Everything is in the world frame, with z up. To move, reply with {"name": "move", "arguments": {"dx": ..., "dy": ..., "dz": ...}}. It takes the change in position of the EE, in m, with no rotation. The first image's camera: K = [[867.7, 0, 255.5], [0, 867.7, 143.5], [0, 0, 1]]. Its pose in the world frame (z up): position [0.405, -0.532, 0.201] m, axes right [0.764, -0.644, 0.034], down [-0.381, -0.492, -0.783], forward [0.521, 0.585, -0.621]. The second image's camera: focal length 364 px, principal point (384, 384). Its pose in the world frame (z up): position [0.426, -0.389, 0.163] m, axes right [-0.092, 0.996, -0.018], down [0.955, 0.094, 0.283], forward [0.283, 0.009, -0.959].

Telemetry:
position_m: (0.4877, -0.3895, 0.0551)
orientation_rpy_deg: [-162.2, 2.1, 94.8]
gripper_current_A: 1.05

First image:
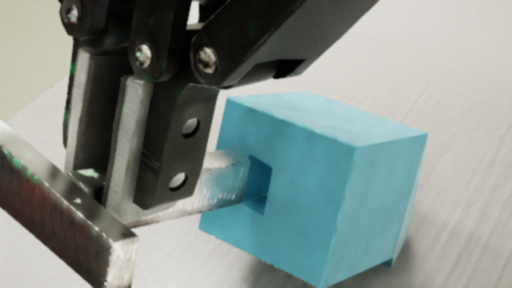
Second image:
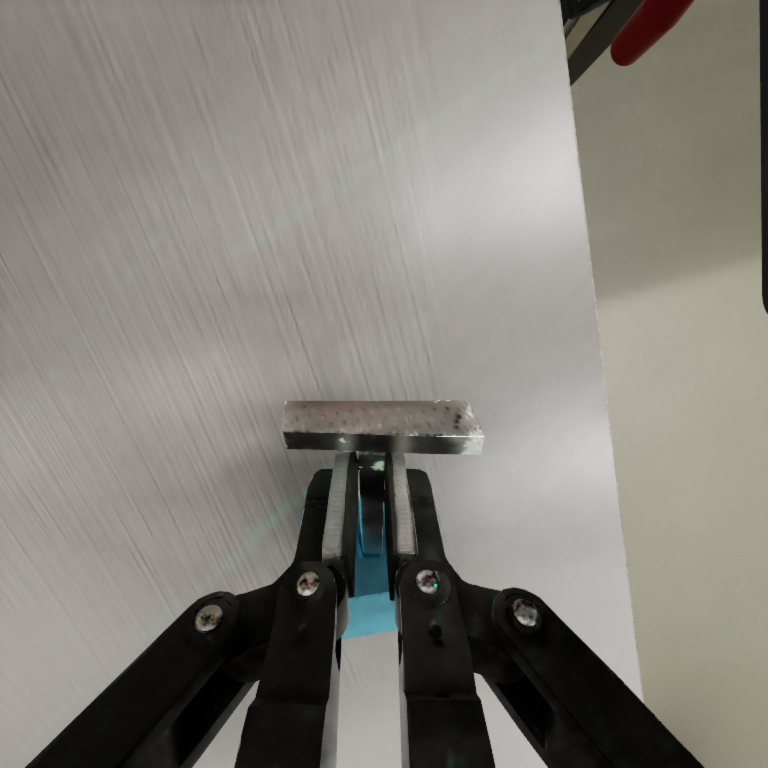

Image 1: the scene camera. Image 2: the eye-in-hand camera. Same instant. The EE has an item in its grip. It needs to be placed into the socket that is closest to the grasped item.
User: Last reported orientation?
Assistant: [-162.2, 2.1, 94.8]
